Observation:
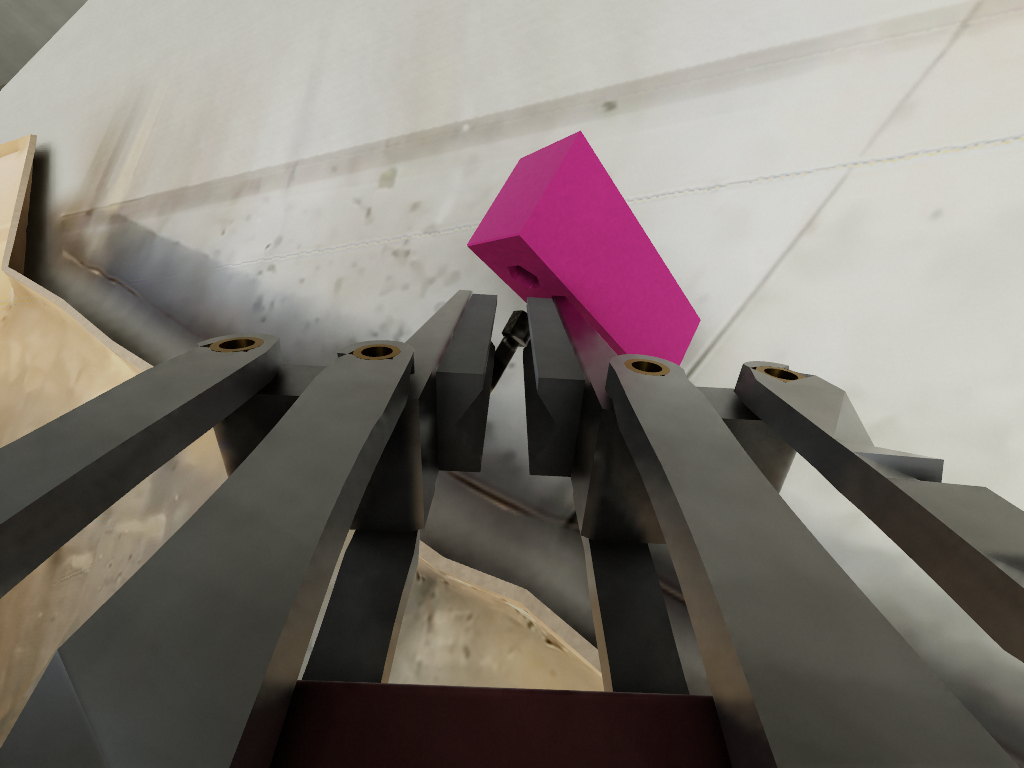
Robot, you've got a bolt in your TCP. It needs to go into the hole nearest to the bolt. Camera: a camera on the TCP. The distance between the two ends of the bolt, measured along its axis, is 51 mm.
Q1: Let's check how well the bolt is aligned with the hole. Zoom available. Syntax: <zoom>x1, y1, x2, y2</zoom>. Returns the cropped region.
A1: <zoom>440, 210, 640, 410</zoom>
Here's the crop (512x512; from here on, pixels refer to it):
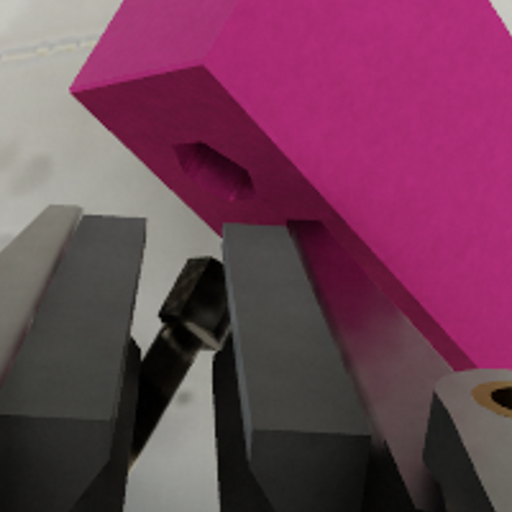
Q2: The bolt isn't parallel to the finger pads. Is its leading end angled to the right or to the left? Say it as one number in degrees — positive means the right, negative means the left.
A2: 25
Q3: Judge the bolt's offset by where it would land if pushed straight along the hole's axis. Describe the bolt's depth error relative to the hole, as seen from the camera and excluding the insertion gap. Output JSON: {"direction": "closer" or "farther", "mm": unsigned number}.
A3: {"direction": "closer", "mm": 1.9}
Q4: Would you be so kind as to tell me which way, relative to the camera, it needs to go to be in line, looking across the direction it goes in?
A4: Away from the camera
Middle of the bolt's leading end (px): (220, 275)
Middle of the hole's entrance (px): (215, 172)
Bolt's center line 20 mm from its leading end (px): (144, 412)
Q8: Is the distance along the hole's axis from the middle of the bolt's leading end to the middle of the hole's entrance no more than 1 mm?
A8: No
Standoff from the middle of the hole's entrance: 12.2 mm
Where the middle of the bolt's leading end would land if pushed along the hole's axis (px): (265, 195)
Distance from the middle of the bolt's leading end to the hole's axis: 7.2 mm
